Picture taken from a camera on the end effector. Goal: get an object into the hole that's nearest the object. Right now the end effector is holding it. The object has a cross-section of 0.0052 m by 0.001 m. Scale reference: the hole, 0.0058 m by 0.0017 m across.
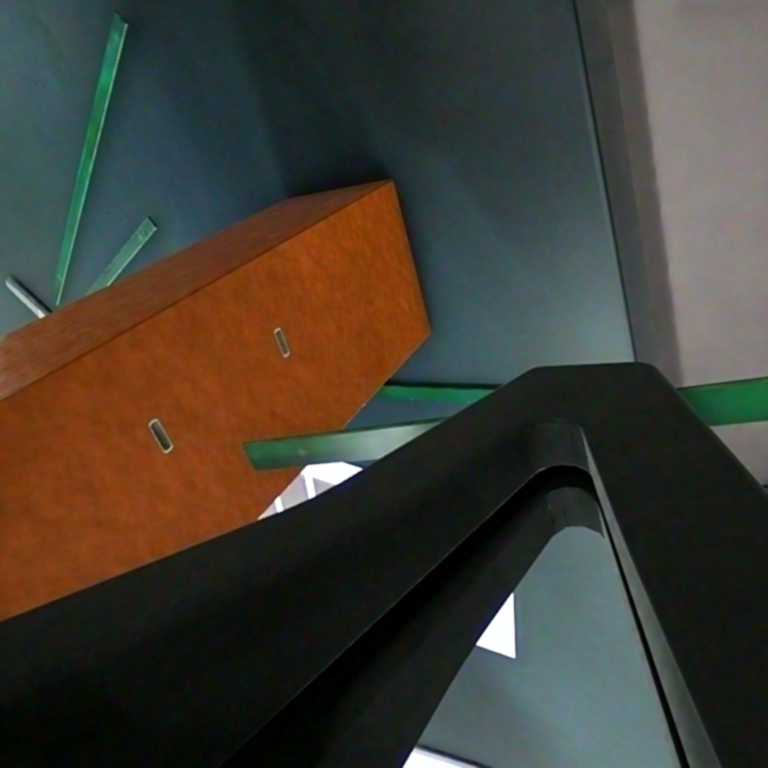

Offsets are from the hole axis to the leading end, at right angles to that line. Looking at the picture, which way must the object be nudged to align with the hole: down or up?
Up
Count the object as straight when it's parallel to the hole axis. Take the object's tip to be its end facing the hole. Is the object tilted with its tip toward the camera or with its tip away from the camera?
It's tilted 7° with its tip toward the camera.
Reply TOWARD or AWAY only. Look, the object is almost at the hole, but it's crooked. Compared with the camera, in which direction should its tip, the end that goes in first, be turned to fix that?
AWAY
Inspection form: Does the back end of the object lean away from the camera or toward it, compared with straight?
The back end leans 7° away from the camera.
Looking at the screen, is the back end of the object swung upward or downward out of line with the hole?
upward
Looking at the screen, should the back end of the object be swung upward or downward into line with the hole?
downward
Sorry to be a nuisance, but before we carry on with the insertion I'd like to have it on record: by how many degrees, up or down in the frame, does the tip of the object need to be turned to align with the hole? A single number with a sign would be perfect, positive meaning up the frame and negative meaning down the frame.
+13°
